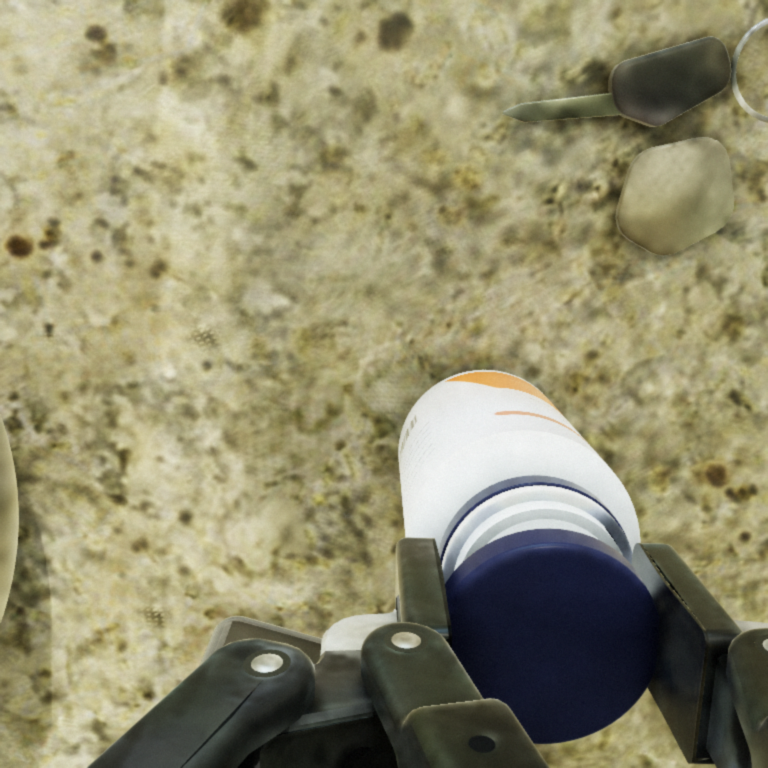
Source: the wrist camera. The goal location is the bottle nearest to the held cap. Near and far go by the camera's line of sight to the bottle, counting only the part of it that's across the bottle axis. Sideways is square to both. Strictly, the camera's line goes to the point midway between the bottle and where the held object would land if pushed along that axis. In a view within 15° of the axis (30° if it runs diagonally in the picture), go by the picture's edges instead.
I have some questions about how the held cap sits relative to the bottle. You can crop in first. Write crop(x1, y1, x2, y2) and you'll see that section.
crop(380, 438, 710, 768)
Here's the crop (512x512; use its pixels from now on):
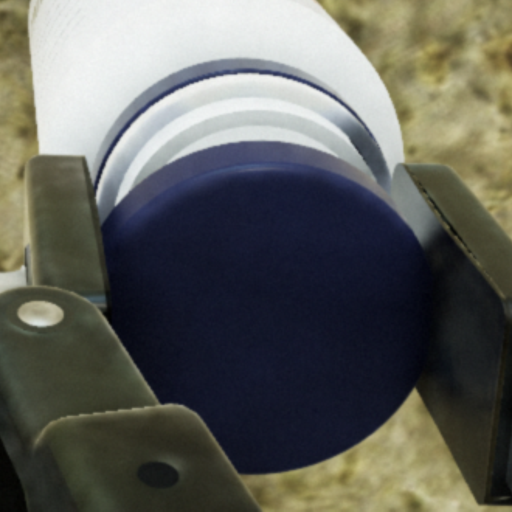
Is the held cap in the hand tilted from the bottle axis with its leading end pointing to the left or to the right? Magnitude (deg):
Right, 2°
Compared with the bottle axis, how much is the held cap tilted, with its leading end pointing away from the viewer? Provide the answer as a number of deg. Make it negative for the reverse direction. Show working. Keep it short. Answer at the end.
Leading end at (250, 295)
10 mm back along its center line: (267, 346)
If it were straight, that would be at (267, 339)
The difference has a component of 6.6 px away from the viewer
At about 8.69 px/mm, that's 6.6 / 8.69 = 0.8 mm
Its rear end leans asin(0.8 / 10) = 5° that way, so its leading end points toward the viewer
So: -5
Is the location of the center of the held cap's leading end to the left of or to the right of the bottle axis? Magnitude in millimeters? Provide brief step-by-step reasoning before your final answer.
Leading end at (250, 295), bottle at (252, 239)
Gap along the axis ≈ 13.0 mm
Pushed straight on, it lands at (231, 246)
Its miss has a component of 22.8 px to the left
Scale that way ≈ 8.23 px/mm
Offset = 22.8 / 8.23 = 2.8 mm
So: Left, 2.8 mm
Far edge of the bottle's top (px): (300, 354)
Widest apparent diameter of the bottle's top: 273 px
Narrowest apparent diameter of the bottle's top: 252 px
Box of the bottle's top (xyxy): [117, 109, 388, 363]
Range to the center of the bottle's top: 17.6 cm
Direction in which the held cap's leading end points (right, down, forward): [-0.01, -0.27, 0.96]
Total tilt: 5°
